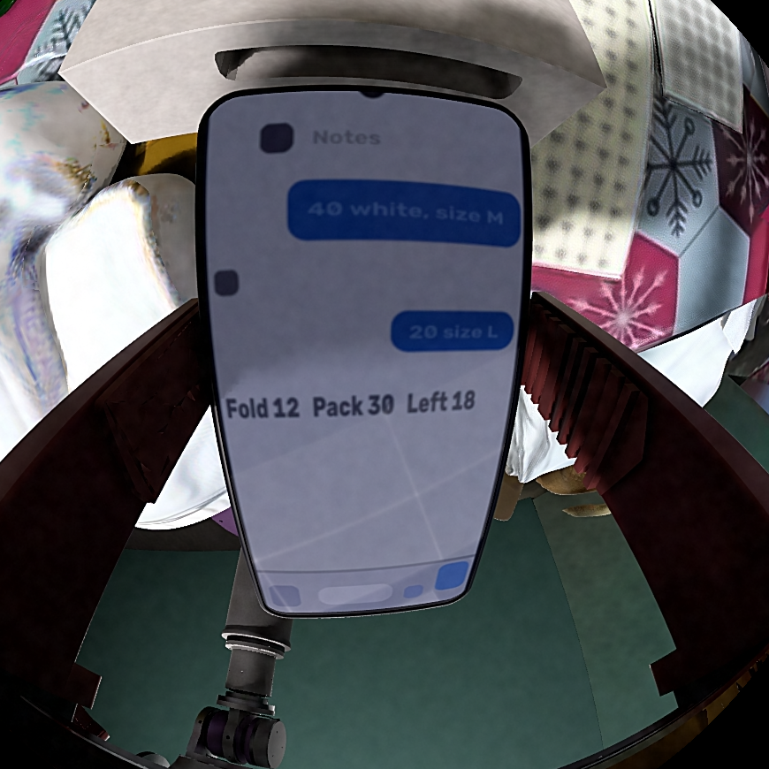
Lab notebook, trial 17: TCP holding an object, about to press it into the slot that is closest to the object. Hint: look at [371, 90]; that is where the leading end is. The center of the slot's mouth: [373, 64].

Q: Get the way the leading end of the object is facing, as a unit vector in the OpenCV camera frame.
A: [0.00, -0.96, -0.28]
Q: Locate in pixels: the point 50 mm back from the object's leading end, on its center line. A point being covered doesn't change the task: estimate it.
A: [371, 317]
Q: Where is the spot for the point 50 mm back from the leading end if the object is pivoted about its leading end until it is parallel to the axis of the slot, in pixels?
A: [371, 320]
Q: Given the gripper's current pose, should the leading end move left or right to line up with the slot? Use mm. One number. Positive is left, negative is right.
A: -0.6
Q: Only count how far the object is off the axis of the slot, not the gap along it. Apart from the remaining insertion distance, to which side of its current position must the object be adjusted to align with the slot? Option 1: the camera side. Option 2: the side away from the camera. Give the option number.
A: 2
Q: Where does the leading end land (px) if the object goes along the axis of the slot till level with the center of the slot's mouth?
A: [370, 51]
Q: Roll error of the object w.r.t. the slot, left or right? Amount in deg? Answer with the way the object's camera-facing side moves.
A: 0°
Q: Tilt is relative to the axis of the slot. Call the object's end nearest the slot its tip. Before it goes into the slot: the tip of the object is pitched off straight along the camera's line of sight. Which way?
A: Toward the lens
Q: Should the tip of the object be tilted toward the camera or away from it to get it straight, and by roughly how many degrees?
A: Away from the camera, 11°
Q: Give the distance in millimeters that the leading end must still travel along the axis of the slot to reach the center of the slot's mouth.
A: 13.2 mm
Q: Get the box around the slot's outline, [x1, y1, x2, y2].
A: [214, 45, 519, 97]
